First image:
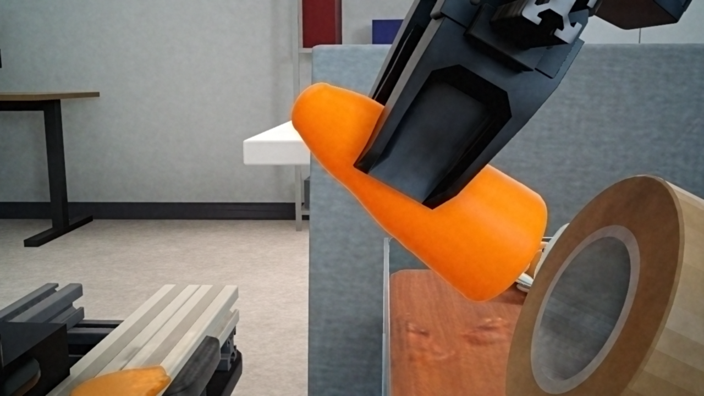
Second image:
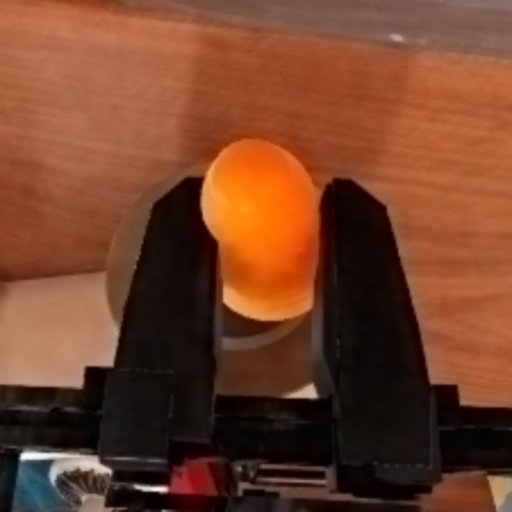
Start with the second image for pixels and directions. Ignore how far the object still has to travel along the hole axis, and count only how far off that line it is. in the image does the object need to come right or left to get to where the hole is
left
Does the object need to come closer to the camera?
No.
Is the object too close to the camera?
Yes.
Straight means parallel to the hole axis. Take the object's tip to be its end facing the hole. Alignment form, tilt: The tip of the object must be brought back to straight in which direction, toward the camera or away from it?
The tip must be brought back 9° toward the camera.
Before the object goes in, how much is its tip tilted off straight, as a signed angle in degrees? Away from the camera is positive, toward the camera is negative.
+9°
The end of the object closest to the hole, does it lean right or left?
It leans right.
